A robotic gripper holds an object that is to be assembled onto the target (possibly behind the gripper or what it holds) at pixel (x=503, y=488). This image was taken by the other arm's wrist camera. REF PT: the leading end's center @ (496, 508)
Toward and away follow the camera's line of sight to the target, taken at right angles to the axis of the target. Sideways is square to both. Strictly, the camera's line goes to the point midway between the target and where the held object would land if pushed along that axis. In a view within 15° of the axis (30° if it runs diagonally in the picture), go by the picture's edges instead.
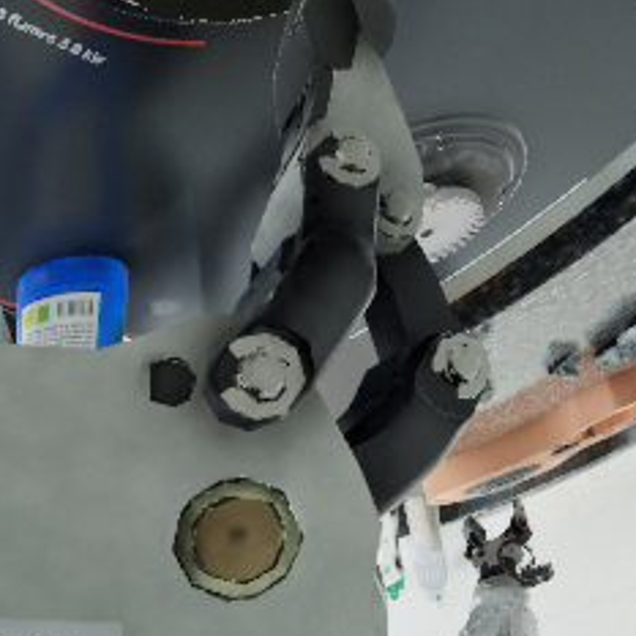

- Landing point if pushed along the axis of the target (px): (492, 491)
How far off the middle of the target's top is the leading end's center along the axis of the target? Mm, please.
Hard to tell at this size: roughly 3 to 129 mm. A closer look would help.
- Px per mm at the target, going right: 0.6
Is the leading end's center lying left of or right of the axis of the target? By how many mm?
Hard to tell from this view: somewhere between 27.0 mm left and 9.0 mm left. I'd look again from closer, or from another side.
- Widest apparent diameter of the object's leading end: 48 px
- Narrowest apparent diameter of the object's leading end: 7 px
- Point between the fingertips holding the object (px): (496, 506)
